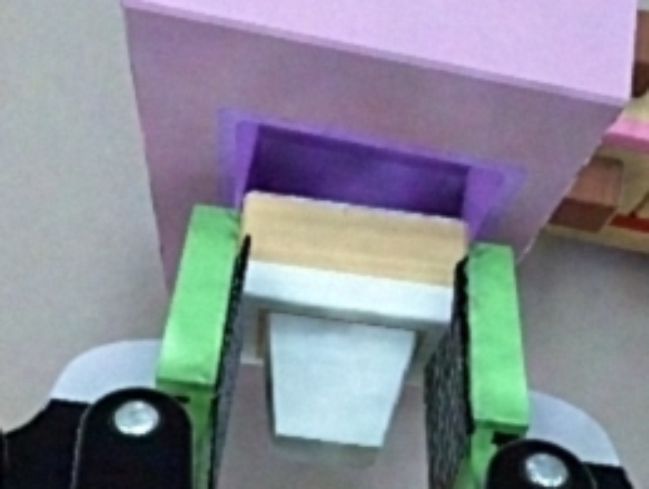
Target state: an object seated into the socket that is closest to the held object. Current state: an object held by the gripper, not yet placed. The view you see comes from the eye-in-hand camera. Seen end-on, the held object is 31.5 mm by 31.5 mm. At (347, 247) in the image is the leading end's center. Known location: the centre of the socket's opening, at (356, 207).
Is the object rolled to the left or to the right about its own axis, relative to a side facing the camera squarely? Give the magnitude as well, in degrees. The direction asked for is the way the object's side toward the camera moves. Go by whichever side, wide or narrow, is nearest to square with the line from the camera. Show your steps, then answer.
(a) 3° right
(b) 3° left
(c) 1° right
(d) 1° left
Across its leading end, its midline runs from (244, 233) to (449, 261)
Square to the camera, that would run from (244, 235) to (450, 259)
So it's rolled about 3° to the right
So: a

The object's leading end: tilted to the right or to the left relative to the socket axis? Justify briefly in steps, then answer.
Leading end at (347, 247)
30 mm back along its center line: (325, 440)
If it were straight, that would be at (312, 437)
The difference has a component of 13.0 px to the right
At about 7.06 px/mm, that's 13.0 / 7.06 = 1.8 mm
Its tail end leans asin(1.8 / 30) = 3° that way, so its leading end points to the left
So: Left

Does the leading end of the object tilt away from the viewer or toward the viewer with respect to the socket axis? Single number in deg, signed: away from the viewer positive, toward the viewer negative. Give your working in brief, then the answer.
If it were straight, the object would be seen about 65° from end-on
It's seen about 66° from end-on
Its tail end leans 66 - 65 = 1° away from the viewer, so its leading end points toward the viewer
So: -1

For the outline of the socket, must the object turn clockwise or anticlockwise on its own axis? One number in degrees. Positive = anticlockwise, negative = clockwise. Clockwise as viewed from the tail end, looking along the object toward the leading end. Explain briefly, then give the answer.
Across its leading end, its midline runs from (244, 233) to (449, 261)
Matched to the socket, that would run from (244, 233) to (449, 261)
So it's rolled about 0°
So: 0

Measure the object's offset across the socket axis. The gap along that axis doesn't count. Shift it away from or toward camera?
Toward

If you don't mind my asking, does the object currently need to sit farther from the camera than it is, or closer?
closer

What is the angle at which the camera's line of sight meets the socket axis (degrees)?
63

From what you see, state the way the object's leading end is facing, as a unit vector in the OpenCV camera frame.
[0.11, -0.93, 0.35]

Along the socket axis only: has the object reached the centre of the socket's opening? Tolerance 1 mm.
No

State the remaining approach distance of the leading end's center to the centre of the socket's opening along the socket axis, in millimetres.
5.3 mm

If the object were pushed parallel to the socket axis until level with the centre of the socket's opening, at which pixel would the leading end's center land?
(353, 216)

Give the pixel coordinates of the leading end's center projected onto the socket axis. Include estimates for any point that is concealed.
(350, 238)
